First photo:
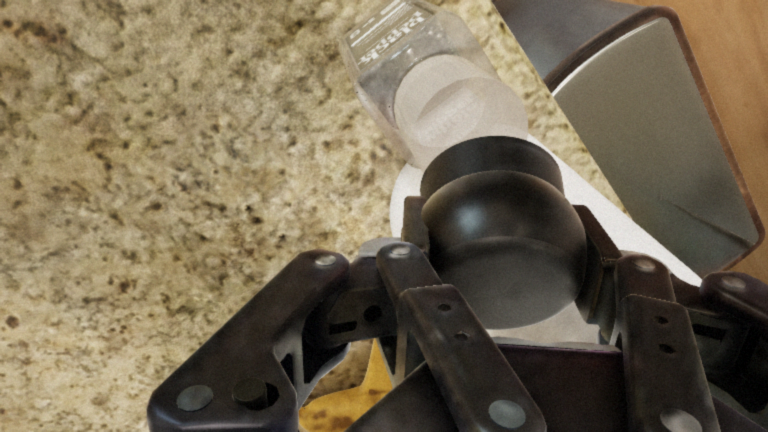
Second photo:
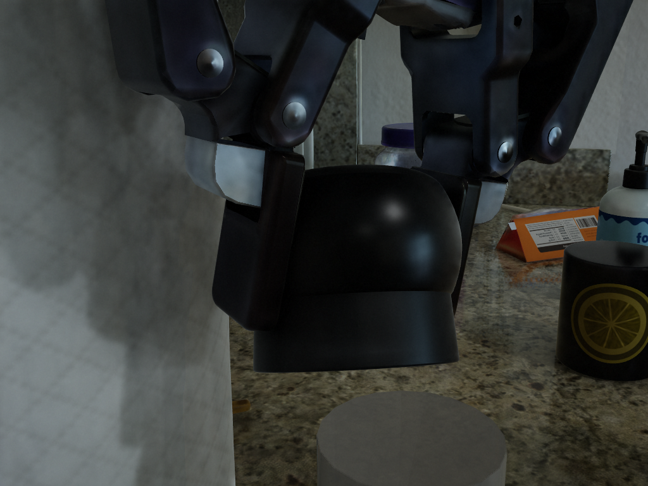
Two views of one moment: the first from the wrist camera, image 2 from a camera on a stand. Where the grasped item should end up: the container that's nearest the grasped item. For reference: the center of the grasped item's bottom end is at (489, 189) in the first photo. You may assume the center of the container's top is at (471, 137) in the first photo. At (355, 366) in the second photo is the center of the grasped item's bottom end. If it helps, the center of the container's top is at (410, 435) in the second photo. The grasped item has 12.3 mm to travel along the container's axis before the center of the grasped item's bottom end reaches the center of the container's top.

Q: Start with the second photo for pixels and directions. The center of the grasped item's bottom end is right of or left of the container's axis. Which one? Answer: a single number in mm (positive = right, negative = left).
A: -12.6
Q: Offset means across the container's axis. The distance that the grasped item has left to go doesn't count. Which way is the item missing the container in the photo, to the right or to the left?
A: It's missing it to the left.
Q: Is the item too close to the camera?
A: No.
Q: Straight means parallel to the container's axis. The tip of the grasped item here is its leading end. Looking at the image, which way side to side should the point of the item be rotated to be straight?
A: Left
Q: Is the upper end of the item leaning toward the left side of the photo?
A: Yes
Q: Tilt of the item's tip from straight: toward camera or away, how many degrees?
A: Toward, 24°
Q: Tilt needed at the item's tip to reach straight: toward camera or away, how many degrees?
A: Away, 24°
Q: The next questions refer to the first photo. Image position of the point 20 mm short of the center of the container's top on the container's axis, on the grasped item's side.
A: (489, 157)
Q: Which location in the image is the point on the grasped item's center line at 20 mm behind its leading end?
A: (493, 233)
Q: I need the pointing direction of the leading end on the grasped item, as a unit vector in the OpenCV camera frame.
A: [0.07, -0.75, 0.66]
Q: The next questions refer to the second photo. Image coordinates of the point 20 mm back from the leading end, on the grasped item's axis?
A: (350, 281)
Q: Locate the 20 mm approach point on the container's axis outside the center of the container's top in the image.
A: (412, 353)
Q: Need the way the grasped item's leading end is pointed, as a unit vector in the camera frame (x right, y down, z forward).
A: [0.05, 0.99, -0.16]
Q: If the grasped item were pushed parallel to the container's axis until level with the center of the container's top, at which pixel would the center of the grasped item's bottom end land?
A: (355, 413)
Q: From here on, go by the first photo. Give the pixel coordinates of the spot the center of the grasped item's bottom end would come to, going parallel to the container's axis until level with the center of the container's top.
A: (478, 175)
